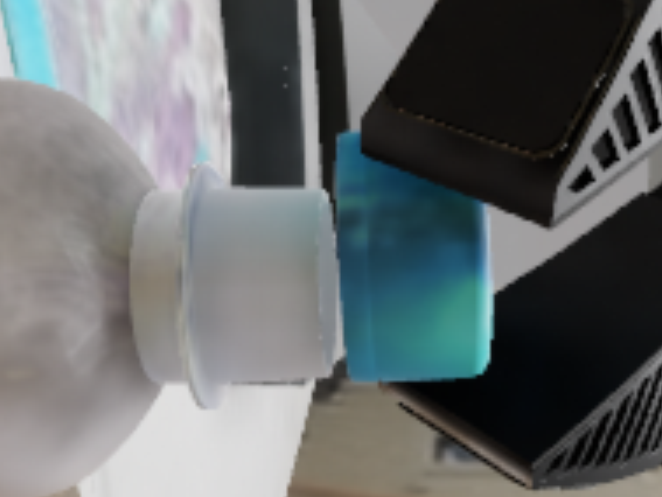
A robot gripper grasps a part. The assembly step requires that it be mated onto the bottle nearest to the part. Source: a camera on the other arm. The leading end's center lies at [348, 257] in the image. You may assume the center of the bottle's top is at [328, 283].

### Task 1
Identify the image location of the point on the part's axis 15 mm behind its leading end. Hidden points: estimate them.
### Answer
[467, 252]
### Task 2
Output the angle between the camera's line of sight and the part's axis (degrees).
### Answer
85.4°
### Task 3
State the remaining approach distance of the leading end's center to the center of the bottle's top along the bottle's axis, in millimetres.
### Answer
3.3 mm
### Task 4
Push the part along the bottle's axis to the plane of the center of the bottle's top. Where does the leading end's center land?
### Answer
[322, 258]
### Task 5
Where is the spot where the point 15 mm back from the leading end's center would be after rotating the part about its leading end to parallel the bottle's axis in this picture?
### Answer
[467, 254]
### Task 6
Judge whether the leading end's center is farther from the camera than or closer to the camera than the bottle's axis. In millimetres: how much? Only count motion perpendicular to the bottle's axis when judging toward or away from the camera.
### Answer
Can't tell exactly from this view: somewhere between 11.0 mm closer and 8.0 mm farther. A closer look or another angle would help.
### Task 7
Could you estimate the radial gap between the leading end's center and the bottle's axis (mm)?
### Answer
7.2 mm
